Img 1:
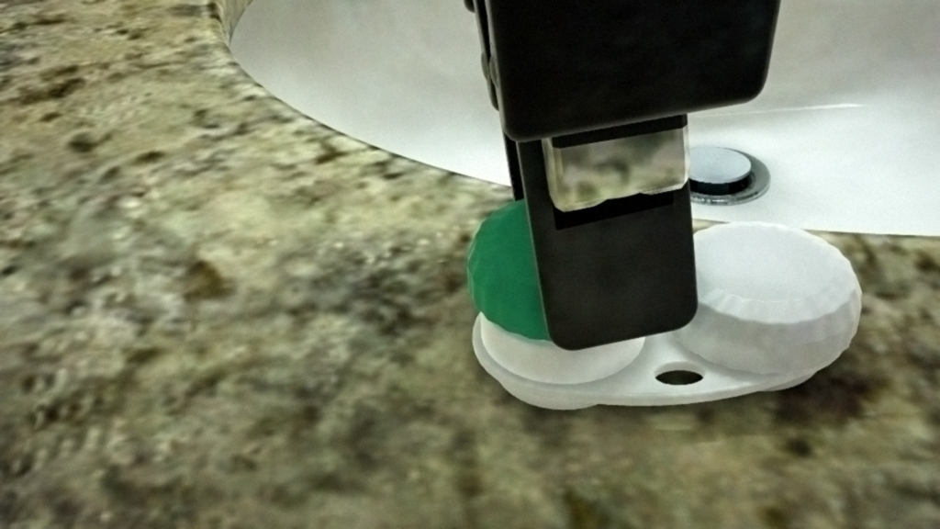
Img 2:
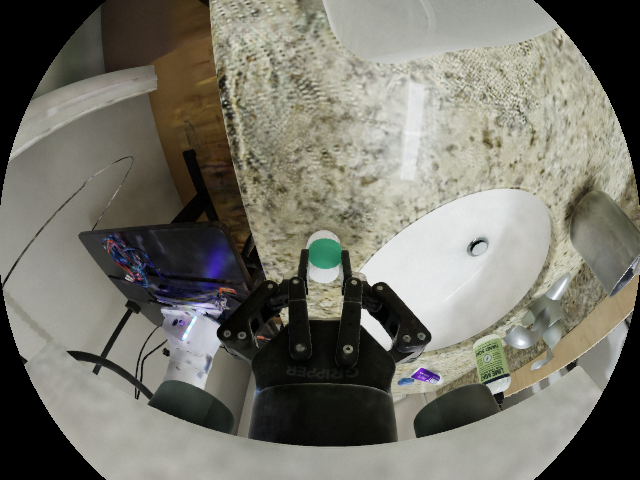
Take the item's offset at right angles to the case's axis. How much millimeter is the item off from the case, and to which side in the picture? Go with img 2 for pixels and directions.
2.1 mm to the right
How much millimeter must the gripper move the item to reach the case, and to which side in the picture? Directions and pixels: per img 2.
2.1 mm to the left
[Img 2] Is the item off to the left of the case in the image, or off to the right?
It's off to the right.
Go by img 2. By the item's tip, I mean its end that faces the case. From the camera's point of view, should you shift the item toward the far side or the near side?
The near side
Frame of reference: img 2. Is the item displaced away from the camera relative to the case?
Yes
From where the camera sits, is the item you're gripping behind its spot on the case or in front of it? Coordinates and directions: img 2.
Behind
